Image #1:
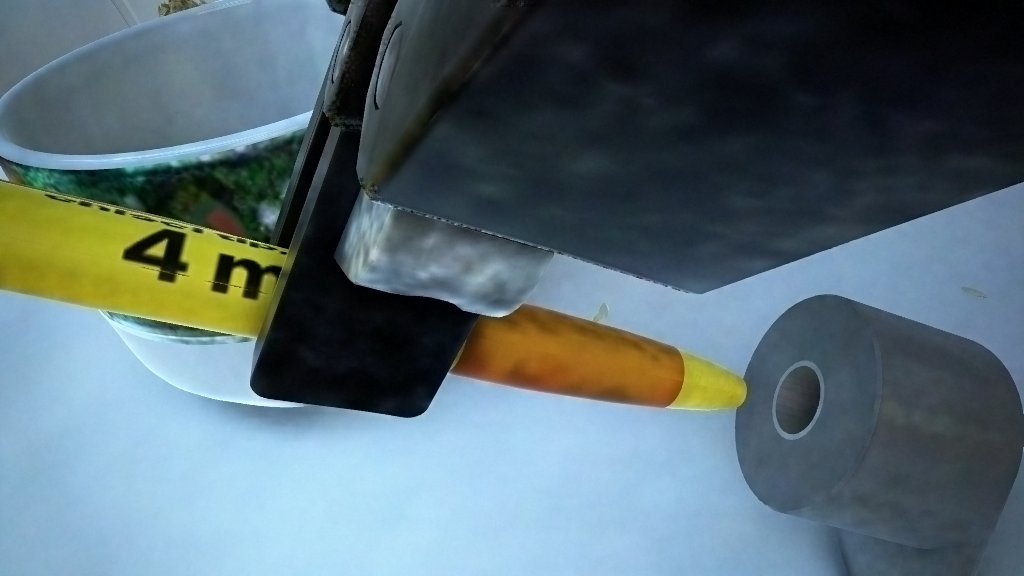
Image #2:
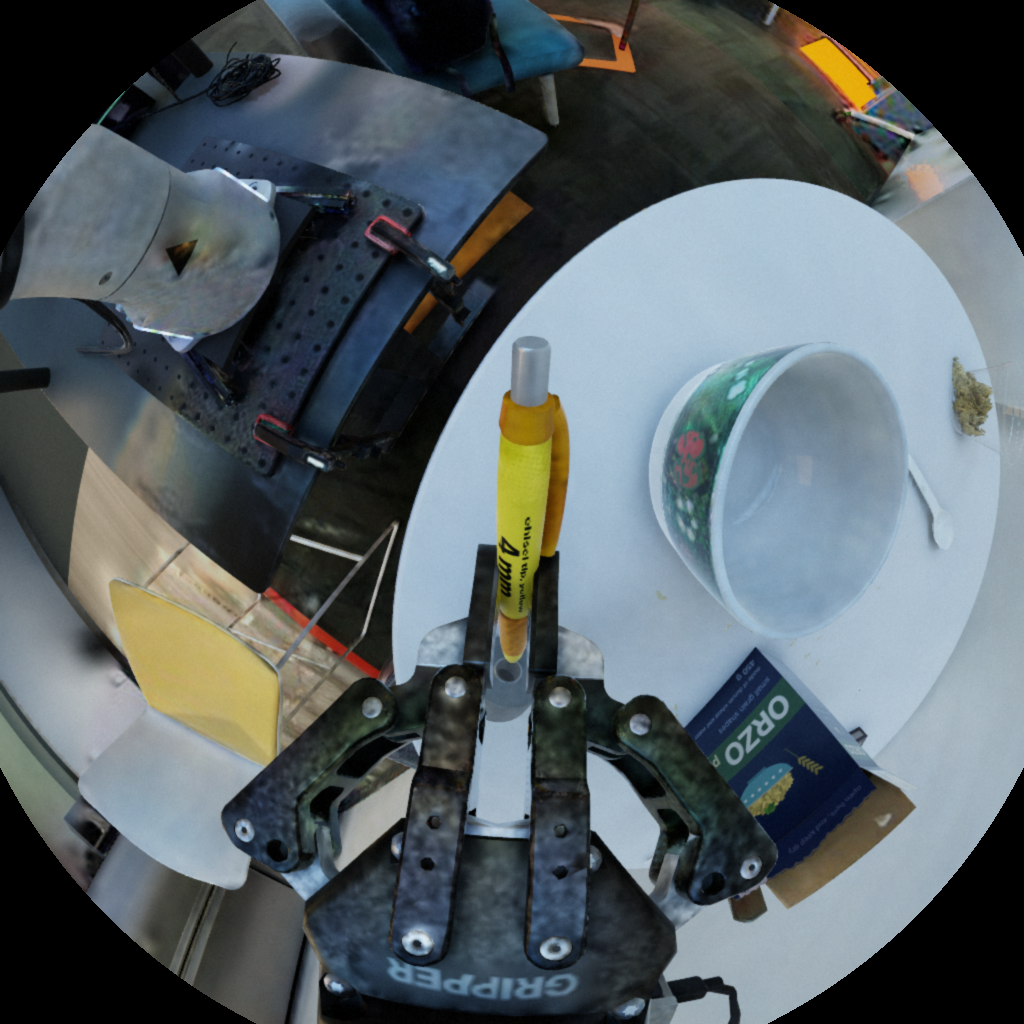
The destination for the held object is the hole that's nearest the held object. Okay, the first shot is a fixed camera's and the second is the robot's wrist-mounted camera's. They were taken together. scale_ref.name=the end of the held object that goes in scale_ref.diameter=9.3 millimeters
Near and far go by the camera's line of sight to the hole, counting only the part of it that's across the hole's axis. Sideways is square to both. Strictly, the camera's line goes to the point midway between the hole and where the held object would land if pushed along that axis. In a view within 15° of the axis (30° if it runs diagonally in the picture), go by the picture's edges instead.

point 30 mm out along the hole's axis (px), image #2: (524, 642)
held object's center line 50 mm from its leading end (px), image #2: (515, 604)
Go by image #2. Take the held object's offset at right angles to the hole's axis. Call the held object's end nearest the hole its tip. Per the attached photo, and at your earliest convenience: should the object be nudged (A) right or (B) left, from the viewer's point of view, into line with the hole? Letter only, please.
A
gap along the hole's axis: 10 mm
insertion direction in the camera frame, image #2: [-0.22, 0.69, 0.69]
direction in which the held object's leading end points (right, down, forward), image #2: [-0.02, 0.67, 0.74]
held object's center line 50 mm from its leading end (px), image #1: (457, 333)
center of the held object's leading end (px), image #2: (512, 658)
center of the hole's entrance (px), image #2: (508, 670)
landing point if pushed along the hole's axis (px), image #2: (507, 666)
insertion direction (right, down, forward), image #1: [0.94, 0.29, 0.21]
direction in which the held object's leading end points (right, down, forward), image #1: [0.89, 0.22, 0.40]
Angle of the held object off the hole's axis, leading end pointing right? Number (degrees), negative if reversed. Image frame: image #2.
+9
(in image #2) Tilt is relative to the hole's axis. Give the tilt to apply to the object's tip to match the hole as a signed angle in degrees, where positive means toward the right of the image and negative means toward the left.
-9°
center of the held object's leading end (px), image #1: (737, 392)
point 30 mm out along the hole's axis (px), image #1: (634, 351)
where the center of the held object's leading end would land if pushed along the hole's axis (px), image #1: (792, 408)
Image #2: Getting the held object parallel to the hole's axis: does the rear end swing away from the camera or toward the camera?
away
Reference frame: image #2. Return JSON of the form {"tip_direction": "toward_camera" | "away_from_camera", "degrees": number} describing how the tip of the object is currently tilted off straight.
{"tip_direction": "away_from_camera", "degrees": 8}
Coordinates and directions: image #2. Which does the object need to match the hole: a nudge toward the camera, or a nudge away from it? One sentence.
It needs a nudge toward the camera.
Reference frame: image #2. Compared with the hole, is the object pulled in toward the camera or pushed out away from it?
Pushed out
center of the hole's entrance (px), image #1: (797, 399)
